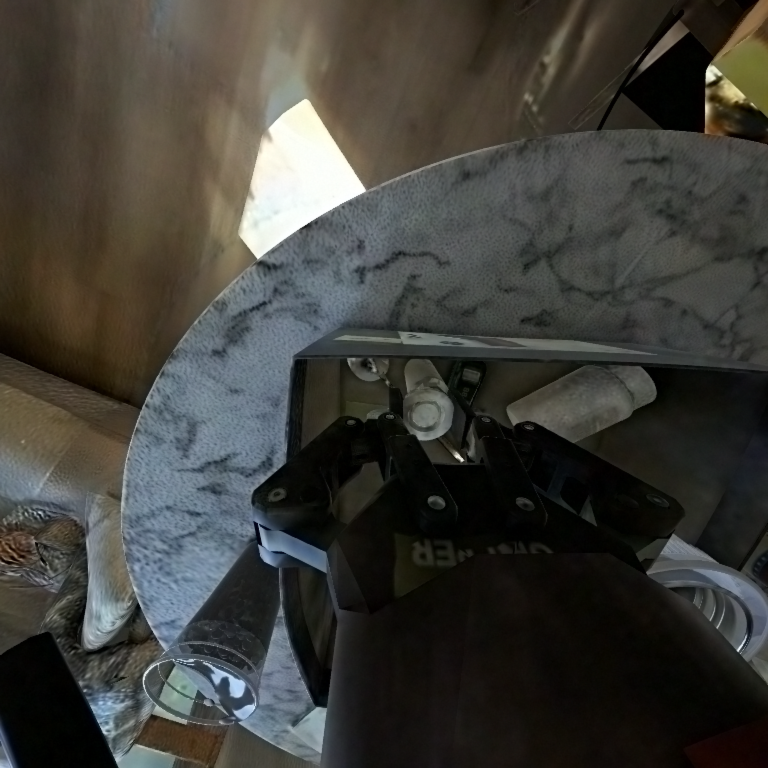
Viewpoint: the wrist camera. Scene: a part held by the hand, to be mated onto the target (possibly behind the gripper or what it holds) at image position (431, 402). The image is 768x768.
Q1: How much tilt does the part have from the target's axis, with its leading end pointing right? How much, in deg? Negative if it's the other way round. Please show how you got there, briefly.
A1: Leading end at [422, 406]
10 mm back along its center line: [425, 414]
If it were straight, that would be at [424, 413]
The difference has a component of 0.3 px right
At about 1.65 px/mm, that's 0.3 / 1.65 = 0.2 mm
Its tail end leans asin(0.2 / 10) = 1° that way, so its leading end points left
Answer: -1

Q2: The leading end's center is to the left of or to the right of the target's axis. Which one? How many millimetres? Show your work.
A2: Leading end at [422, 406], target at [431, 402]
Gap along the axis ≈ 1.8 mm
Pushed straight on, it lands at [422, 405]
Its miss has a component of 9.1 px left
Scale that way ≈ 1.55 px/mm
Offset = 9.1 / 1.55 = 5.9 mm
Answer: left, 5.9 mm
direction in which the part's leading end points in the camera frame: [-0.01, -0.38, 0.93]
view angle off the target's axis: 23°
